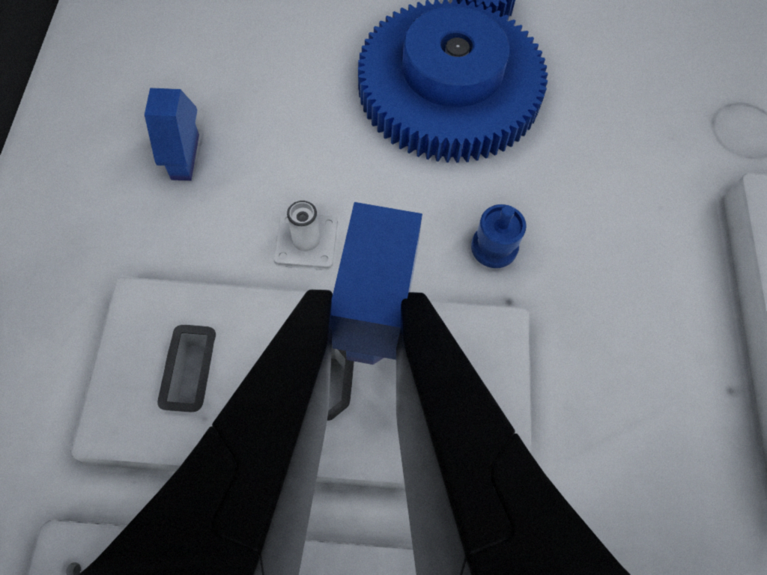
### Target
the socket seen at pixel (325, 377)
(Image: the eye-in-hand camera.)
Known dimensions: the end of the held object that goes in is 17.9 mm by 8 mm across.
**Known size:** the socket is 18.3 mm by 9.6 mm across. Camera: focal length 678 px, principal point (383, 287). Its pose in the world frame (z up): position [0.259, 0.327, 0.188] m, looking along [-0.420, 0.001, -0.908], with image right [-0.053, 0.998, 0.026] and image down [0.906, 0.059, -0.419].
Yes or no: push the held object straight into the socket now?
No. Twist the held object 8° counterclockwise, as seen from its tail end. Move the held object 12.2 mm left and 4.0 mm away from the camera. Then slide it straight in.
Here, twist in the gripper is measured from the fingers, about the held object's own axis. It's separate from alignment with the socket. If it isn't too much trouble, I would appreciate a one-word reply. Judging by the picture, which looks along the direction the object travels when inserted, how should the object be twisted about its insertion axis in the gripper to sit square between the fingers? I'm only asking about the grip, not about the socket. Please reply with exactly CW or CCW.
CCW
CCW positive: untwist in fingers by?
+10°
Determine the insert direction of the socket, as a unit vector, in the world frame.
[0.00, 0.00, -1.00]
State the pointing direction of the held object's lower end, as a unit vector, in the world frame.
[-0.02, 0.00, -1.00]
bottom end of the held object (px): (374, 321)
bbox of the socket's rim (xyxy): [304, 343, 344, 411]
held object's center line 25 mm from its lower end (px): (377, 268)
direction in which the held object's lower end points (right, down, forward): [-0.03, 0.40, 0.92]
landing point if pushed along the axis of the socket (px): (372, 388)
